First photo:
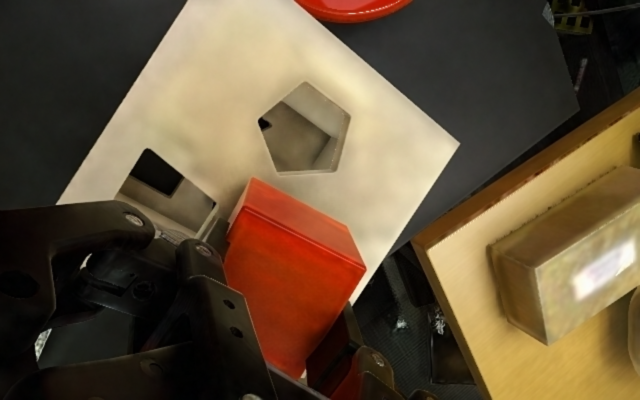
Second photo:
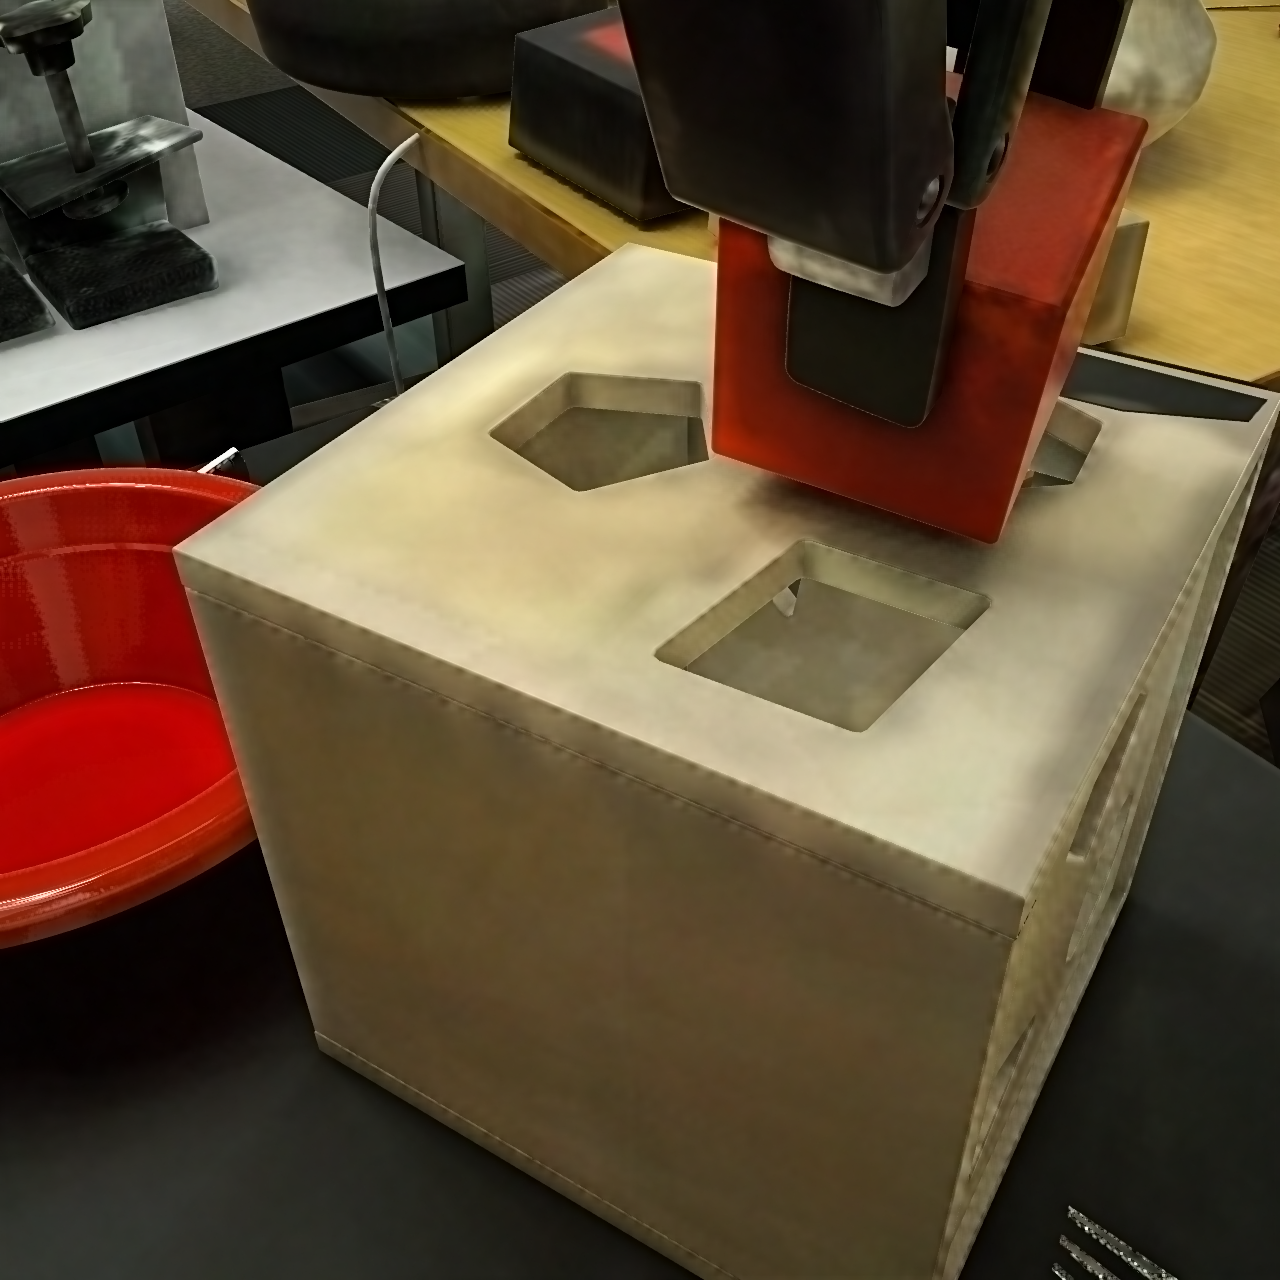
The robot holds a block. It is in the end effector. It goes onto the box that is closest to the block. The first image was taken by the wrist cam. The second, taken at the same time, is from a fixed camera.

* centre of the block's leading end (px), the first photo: [274, 249]
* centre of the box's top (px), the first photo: [271, 194]
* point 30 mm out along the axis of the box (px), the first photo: [290, 213]
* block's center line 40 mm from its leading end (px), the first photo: [272, 290]
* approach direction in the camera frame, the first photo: [-0.34, -0.25, 0.91]
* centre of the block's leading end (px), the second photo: [896, 405]
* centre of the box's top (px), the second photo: [764, 464]
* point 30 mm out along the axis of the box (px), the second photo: [771, 300]
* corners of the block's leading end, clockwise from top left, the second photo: [812, 283], [1074, 359], [994, 549], [708, 454]
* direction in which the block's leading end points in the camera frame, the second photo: [0.02, 0.58, 0.81]
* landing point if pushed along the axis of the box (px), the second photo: [889, 464]
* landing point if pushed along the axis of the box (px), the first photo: [268, 240]
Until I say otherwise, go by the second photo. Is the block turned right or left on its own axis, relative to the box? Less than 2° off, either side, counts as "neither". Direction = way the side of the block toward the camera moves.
right
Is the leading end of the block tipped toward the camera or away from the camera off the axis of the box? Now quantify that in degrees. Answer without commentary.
away, 14.9°
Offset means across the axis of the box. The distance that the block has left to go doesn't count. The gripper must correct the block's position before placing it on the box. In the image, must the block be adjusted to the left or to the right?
To the left
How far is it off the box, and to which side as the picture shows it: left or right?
21.2 mm to the right
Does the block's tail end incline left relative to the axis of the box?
no
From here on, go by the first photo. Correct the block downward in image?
No
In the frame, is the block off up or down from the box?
down
